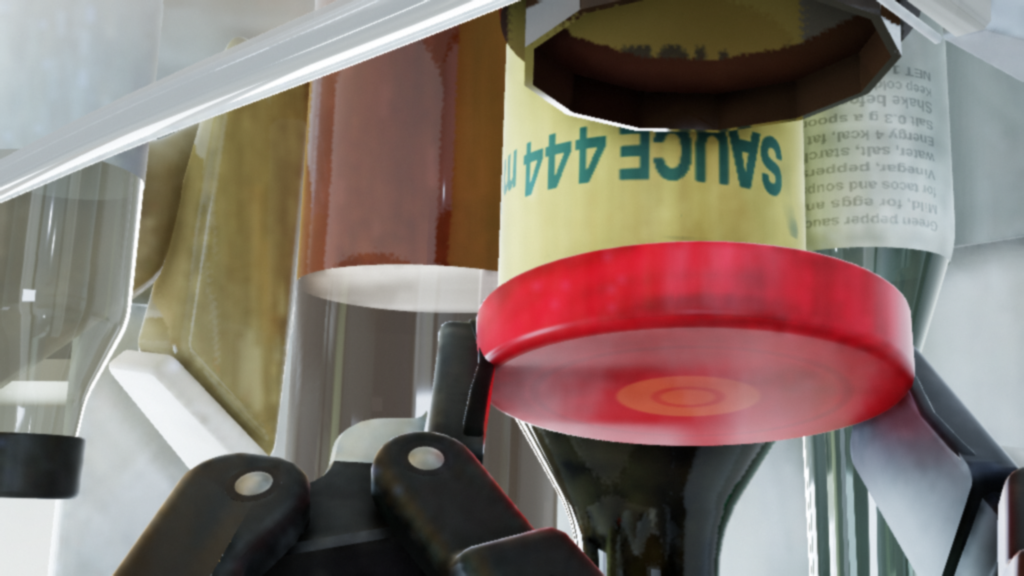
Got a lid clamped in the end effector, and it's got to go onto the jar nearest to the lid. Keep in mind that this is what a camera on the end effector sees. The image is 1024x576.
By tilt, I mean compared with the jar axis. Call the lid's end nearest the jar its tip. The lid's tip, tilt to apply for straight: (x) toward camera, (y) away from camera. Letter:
x
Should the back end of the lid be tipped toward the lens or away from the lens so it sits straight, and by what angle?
Away from the lens, 12°
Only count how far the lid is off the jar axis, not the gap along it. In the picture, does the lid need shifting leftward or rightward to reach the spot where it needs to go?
It needs shifting rightward.
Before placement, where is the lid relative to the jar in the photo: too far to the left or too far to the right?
It's too far to the left.
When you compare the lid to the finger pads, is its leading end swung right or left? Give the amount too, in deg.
right, 1 degree
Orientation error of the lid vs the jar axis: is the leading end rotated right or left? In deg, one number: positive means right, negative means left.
-1
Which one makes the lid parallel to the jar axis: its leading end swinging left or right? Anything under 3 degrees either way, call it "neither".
neither
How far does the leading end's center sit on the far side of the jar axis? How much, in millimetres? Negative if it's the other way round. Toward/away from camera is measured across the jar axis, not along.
+4
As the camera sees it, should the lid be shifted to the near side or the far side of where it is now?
the near side
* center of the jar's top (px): [704, 73]
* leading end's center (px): [686, 327]
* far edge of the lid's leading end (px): [689, 388]
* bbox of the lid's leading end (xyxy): [476, 239, 909, 388]
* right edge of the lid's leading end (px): [907, 324]
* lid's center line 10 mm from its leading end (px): [687, 390]
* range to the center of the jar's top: 16.9 cm
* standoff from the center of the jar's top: 39 mm
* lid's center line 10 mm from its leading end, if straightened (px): [686, 393]
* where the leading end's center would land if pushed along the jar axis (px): [684, 82]
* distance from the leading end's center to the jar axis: 5 mm
